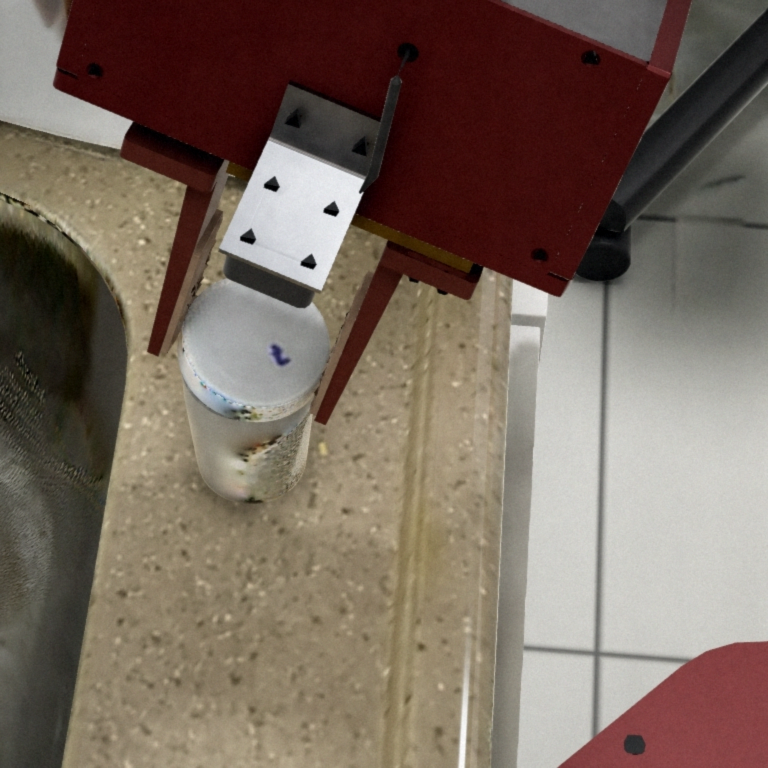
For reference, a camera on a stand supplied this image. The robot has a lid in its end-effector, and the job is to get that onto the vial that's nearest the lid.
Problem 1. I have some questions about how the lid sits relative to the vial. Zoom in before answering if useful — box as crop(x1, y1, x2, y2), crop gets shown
crop(150, 220, 400, 470)
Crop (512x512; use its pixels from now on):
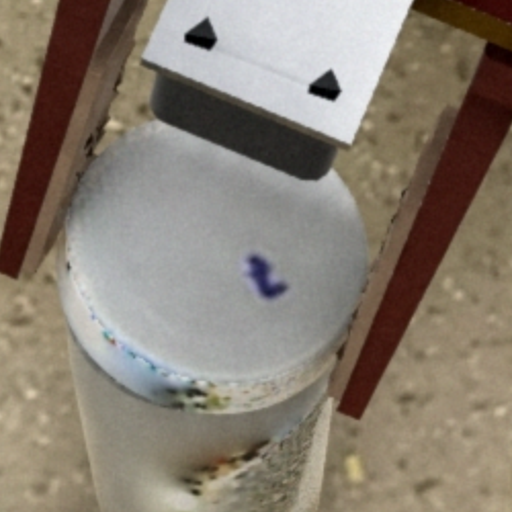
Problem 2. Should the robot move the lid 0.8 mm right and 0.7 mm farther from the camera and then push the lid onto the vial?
Not yet. That move goes the wrong way. Tilt the lid's top 9° left and 8° farther from the camera, pivoting on its leading end. Shift the lid 0.8 mm left and 0.7 mm farther from the camera. Then push it straight on.
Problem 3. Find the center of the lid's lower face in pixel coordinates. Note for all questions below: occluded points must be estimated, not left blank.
(207, 276)
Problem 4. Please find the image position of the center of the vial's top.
(202, 294)
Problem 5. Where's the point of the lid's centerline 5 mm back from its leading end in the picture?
(213, 260)
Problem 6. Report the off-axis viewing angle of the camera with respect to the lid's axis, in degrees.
28°
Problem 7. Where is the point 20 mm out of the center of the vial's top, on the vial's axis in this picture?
(199, 212)
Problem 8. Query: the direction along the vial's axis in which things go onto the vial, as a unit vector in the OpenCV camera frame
[-0.03, 0.56, 0.83]
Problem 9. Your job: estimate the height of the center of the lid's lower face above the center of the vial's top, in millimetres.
5.4 mm
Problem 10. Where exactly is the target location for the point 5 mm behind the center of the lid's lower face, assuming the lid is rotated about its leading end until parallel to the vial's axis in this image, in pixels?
(207, 256)
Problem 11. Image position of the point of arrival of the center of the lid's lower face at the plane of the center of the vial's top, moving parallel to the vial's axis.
(208, 298)
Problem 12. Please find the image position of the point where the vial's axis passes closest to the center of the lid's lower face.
(201, 272)
